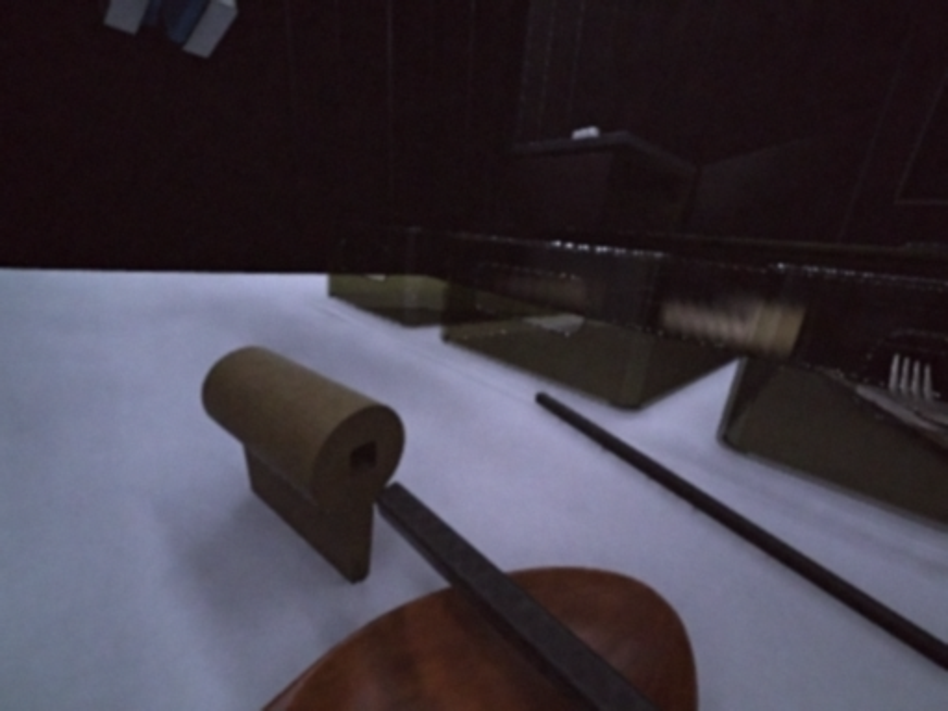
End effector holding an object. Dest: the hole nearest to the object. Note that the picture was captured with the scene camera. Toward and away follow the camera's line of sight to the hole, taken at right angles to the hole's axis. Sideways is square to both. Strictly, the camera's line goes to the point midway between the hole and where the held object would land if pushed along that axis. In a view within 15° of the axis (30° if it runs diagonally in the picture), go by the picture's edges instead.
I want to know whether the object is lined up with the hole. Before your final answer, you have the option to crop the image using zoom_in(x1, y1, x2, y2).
zoom_in(280, 400, 500, 620)
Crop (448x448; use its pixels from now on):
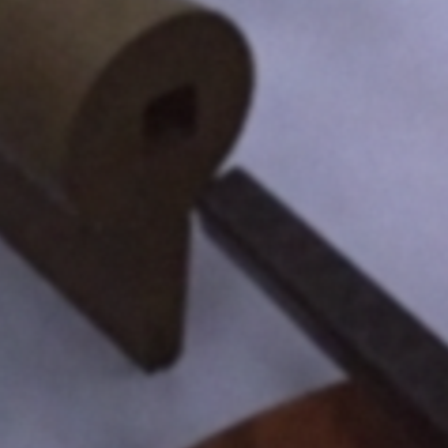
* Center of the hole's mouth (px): [170, 120]
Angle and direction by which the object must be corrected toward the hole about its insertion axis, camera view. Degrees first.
14.8° clockwise
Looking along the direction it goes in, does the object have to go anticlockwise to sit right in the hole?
No
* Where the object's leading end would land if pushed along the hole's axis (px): [170, 163]
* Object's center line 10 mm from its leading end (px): [282, 255]
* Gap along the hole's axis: 7 mm
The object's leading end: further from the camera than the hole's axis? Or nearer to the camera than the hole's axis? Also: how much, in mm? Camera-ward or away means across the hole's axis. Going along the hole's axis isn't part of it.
4 mm further
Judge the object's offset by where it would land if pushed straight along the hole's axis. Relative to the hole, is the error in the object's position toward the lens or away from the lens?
Away from the lens
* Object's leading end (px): [216, 194]
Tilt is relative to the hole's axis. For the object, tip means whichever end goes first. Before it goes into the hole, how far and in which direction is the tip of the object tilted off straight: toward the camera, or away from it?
3.2° away from the camera
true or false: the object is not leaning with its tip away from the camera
false
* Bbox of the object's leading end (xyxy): [185, 155, 244, 232]
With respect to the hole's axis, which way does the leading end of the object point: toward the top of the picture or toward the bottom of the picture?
Up
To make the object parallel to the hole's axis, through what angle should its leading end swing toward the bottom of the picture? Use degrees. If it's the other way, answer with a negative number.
6.1
